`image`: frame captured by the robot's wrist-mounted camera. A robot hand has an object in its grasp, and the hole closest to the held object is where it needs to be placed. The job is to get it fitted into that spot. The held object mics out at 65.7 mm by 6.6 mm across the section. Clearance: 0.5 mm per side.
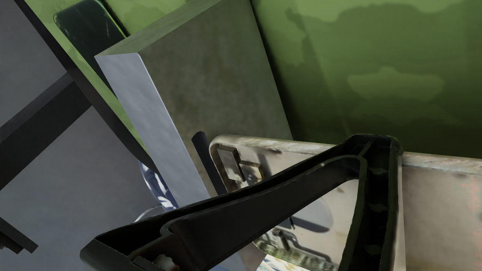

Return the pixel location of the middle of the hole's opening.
(224, 192)

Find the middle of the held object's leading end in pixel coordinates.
(234, 194)

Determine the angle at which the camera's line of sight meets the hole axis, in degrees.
49 degrees

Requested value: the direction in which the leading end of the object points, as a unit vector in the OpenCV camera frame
[-0.71, -0.07, 0.70]

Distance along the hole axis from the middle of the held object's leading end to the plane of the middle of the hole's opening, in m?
0.004 m

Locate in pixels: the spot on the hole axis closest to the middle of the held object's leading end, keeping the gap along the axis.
(230, 194)

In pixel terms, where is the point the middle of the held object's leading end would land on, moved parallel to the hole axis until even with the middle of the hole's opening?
(227, 193)

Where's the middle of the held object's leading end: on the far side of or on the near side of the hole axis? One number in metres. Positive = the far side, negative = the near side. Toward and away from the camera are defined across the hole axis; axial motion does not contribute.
0.002

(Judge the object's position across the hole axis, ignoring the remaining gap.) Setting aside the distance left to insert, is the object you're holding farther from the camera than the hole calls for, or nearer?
Farther

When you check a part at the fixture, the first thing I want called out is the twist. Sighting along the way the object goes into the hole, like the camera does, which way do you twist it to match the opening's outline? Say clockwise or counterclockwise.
counterclockwise

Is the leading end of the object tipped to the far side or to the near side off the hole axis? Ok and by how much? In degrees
Far side, 4 degrees

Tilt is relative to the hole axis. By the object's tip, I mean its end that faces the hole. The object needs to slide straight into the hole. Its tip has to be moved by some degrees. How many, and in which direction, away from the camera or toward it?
4 degrees, toward the camera.
